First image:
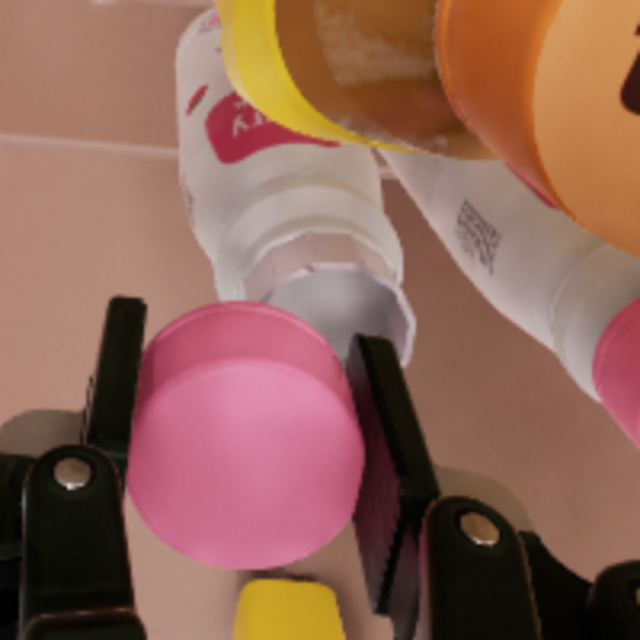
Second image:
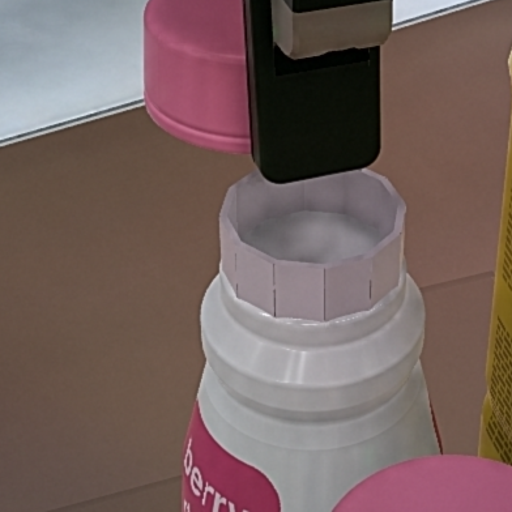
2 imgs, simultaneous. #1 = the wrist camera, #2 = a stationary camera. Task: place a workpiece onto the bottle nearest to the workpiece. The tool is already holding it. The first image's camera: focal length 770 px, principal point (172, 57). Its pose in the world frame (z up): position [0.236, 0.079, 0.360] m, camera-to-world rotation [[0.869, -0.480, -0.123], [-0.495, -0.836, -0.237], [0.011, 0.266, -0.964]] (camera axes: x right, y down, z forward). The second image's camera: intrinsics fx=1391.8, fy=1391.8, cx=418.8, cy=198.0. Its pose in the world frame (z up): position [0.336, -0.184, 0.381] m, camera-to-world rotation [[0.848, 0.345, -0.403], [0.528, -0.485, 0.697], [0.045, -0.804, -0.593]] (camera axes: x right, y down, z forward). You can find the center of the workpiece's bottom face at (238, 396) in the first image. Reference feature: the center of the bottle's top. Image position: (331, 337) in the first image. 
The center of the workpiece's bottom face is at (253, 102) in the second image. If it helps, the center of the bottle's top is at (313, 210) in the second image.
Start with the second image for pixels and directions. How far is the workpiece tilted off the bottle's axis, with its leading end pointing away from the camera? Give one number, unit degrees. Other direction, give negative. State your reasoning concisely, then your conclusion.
If it were straight, the workpiece would be seen about 57° from end-on
It's seen about 61° from end-on
Its back end leans 61 - 57 = 4° away from the camera, so its leading end points towards the camera
Answer: -4
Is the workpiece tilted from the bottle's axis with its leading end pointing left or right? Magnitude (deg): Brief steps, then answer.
Leading end at (253, 102)
10 mm back along its center line: (253, 54)
If it were straight, that would be at (251, 56)
The difference has a component of 2.1 px right
At about 5.56 px/mm, that's 2.1 / 5.56 = 0.4 mm
Its back end leans asin(0.4 / 10) = 2° that way, so its leading end points left
Answer: left, 2°
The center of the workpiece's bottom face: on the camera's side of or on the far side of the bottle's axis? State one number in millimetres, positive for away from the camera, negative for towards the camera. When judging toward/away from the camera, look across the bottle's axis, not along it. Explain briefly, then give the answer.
The second image: leading end at (253, 102), bottle at (313, 210)
The first image: leading end at (238, 396), bottle at (331, 337)
Let g be the gap along the axis, d the offset away from the second image's camera, and s the offset to the right in the second image
s ≈ -10.7 mm
In the second image it looks 19.9 mm out along the axis: 0.8 g + 0.6 d + 0.02 s = 19.9
In the first image it looks 5.0 mm out along the axis: 0.6 g - 0.54 d - 0.59 s = 5.0
Solving: g = 12.7 mm, d = 16.6 mm
Answer: 16.6
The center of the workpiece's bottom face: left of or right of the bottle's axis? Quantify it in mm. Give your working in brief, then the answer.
Leading end at (253, 102), bottle at (313, 210)
Gap along the axis ≈ 12.7 mm
Pushed straight on, it lands at (254, 158)
Its miss has a component of 57.9 px left
Scale that way ≈ 5.39 px/mm
Offset = 57.9 / 5.39 = 10.7 mm
Answer: left, 10.7 mm
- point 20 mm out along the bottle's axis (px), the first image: (355, 408)
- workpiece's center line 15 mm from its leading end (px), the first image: (243, 454)
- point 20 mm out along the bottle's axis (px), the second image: (313, 117)
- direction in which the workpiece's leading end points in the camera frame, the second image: [-0.08, 0.84, 0.53]
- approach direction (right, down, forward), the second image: [-0.04, 0.80, 0.59]
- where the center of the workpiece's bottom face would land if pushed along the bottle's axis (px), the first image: (232, 352)
